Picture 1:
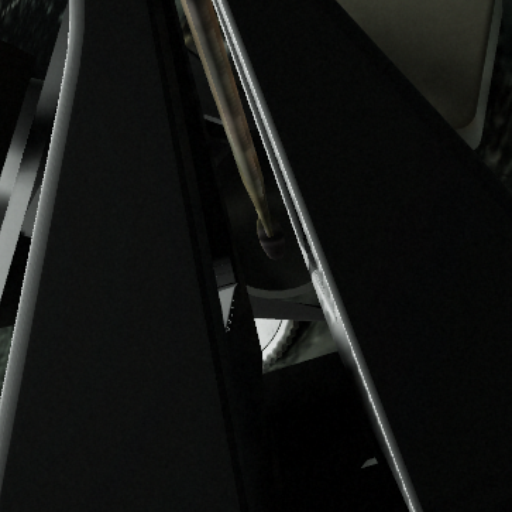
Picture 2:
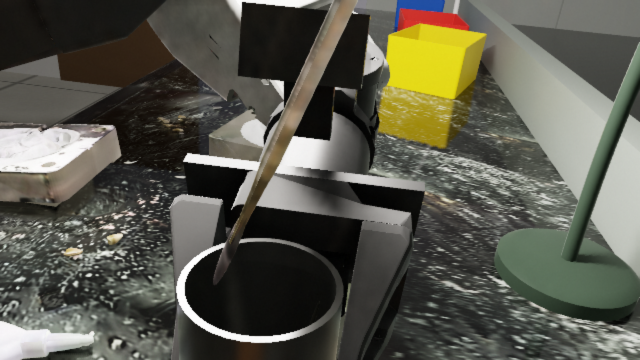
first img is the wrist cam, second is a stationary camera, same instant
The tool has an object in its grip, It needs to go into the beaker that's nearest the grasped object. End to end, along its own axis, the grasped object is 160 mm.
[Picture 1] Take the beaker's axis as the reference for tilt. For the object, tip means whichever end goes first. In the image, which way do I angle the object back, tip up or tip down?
Tip up

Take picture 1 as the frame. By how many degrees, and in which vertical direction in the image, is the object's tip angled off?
20° down

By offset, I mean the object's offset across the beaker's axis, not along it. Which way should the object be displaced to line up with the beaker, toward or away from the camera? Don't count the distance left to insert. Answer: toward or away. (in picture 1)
away

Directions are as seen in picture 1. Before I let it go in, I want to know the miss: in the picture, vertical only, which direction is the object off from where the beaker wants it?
Down

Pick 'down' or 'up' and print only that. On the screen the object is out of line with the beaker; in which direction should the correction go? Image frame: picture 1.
up
